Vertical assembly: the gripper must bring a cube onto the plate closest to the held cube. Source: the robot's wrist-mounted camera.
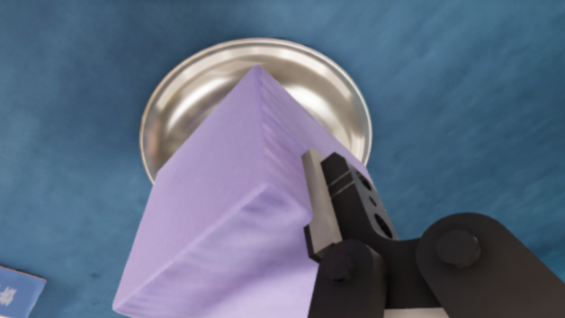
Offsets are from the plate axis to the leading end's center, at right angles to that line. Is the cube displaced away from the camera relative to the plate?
No
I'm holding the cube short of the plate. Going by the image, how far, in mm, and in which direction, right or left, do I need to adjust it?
2.3 mm, left
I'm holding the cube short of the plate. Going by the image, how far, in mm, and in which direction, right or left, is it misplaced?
2.3 mm, right
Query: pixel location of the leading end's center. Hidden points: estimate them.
(261, 168)
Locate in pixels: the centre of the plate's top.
(257, 173)
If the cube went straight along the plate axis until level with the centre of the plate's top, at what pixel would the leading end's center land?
(259, 140)
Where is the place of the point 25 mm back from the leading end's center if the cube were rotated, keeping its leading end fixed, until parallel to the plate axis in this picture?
(265, 204)
